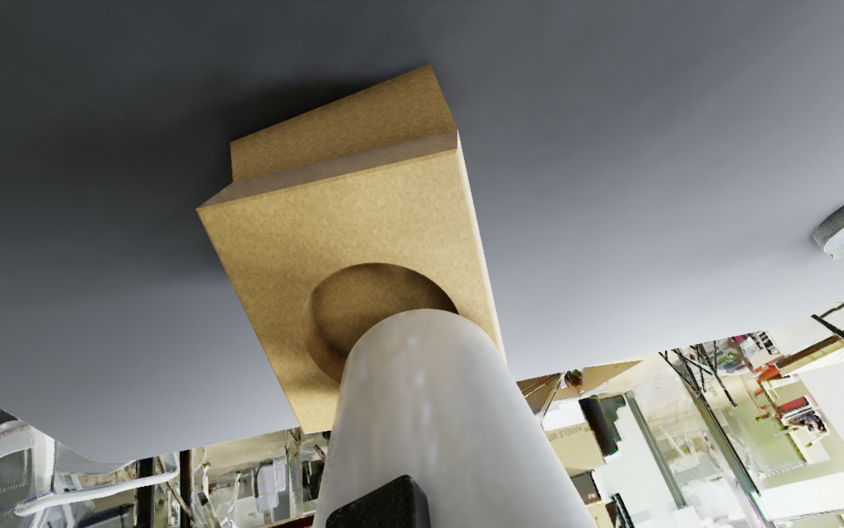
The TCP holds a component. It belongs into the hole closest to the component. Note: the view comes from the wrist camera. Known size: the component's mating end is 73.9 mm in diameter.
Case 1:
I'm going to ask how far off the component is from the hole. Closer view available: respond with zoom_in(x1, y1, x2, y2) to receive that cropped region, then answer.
zoom_in(210, 88, 650, 528)
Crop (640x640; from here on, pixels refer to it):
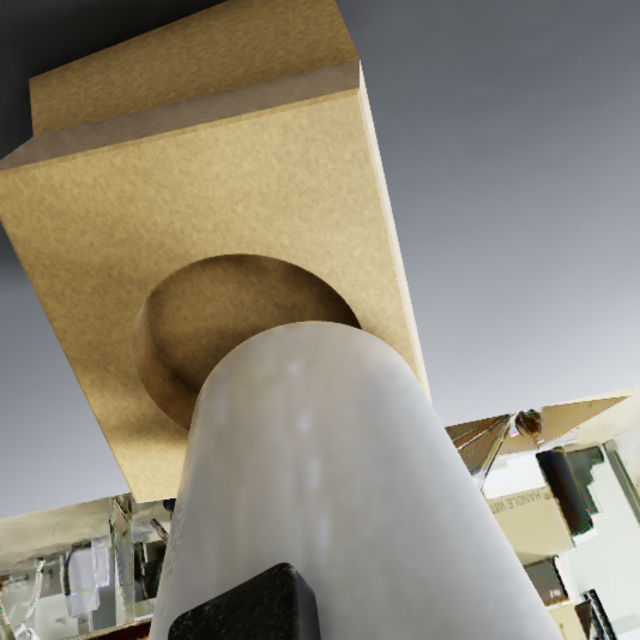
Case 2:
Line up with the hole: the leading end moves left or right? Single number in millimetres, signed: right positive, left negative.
-22
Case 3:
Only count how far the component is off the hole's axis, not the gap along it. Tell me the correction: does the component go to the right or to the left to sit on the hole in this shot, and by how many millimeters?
To the left, 22 millimeters
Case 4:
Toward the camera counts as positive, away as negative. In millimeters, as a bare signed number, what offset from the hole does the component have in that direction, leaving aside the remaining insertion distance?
-13
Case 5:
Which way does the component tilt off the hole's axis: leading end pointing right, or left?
Left
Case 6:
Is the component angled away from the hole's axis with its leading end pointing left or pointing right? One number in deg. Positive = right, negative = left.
-8.1
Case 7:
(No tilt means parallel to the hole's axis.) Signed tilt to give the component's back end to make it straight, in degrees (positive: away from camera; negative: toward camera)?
+7.0°
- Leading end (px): (309, 420)
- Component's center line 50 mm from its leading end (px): (328, 538)
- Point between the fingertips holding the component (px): (261, 624)
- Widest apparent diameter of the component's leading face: 226 px
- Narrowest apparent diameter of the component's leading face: 190 px
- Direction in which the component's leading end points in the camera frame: [-0.09, -0.36, 0.93]
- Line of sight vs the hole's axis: 36.4°
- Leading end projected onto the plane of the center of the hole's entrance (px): (310, 402)
